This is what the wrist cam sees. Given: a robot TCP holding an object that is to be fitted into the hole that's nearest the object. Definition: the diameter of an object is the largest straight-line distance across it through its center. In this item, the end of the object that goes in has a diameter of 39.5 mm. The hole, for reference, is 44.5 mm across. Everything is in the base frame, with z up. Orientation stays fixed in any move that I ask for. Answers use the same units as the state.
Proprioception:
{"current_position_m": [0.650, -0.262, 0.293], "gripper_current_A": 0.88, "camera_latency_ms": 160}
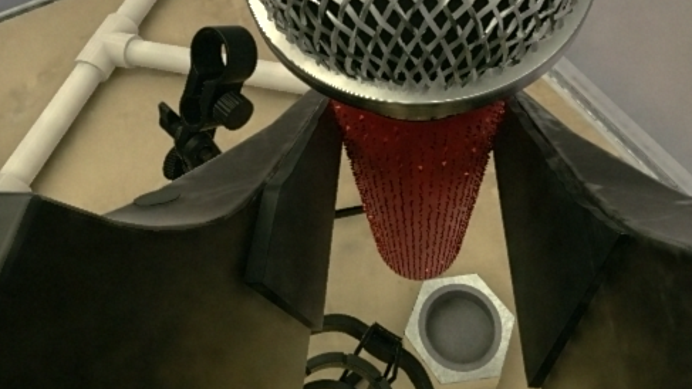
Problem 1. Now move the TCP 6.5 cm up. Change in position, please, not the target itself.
[0.000, 0.000, 0.065]
